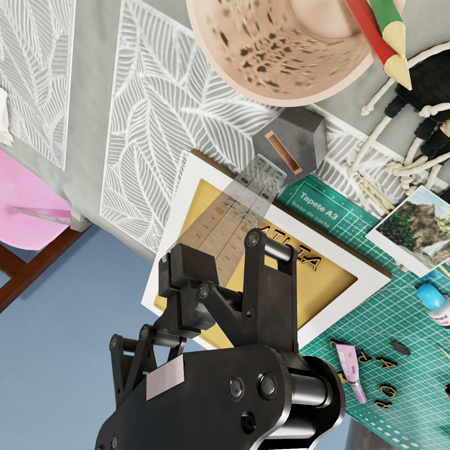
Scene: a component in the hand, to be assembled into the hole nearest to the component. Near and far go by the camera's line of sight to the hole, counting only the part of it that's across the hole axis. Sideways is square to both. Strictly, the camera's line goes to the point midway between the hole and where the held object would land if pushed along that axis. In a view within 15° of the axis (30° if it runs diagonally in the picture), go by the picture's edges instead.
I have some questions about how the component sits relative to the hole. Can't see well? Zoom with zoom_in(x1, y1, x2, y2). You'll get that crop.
zoom_in(190, 50, 370, 230)
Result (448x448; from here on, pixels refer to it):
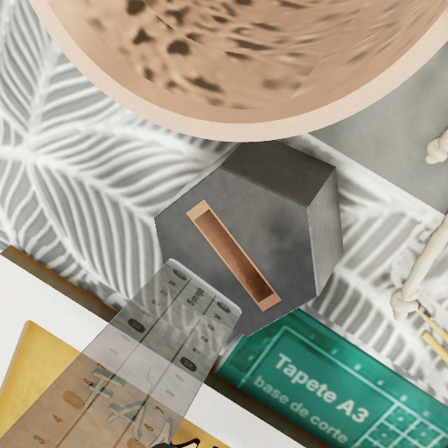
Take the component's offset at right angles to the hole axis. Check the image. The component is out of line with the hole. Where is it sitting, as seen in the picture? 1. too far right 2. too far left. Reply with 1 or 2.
2
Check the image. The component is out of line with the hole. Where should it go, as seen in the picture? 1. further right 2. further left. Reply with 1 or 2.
1
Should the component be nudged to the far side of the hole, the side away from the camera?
No
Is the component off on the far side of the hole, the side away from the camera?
Yes
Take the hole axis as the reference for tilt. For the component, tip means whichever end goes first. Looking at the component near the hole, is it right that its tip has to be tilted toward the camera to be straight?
Yes
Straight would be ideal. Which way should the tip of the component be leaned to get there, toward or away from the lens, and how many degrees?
Toward the lens, 13°
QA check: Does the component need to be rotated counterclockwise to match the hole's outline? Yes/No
No
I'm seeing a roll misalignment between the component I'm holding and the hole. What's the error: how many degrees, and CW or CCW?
17° CCW
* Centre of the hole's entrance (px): (234,256)
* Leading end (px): (205,285)
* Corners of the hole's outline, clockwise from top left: (193,220), (209,208), (274,293), (258,302)
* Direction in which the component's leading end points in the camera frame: [0.32, -0.43, 0.84]
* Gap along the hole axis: 4.7 mm
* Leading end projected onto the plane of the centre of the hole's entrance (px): (210,279)
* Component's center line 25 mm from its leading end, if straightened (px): (177,321)
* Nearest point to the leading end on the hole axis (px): (229,263)
